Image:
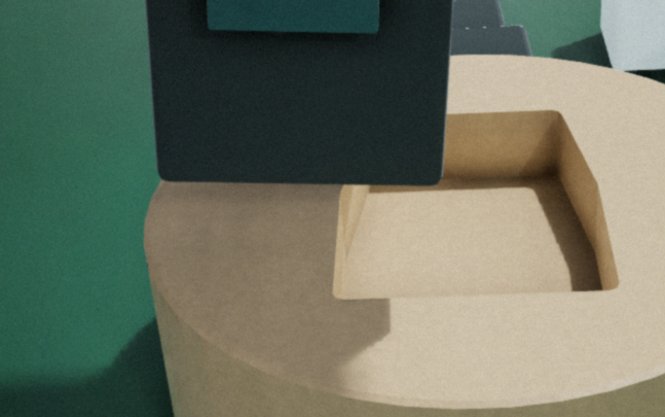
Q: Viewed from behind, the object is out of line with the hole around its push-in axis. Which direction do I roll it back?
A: Clockwise

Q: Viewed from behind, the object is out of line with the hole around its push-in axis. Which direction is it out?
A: Counterclockwise

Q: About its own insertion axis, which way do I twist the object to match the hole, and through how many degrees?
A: Clockwise, through 1.9 degrees.

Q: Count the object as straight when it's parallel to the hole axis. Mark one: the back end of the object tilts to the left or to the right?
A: right

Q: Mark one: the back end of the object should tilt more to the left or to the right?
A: left

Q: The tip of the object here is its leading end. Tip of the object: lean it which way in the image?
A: Right

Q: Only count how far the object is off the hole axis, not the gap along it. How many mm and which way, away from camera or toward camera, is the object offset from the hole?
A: 4.3 mm toward the camera.

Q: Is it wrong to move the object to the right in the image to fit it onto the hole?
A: No

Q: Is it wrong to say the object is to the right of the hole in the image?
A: Yes

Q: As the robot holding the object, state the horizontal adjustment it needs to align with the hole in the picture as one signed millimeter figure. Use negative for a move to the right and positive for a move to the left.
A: -29.2 mm
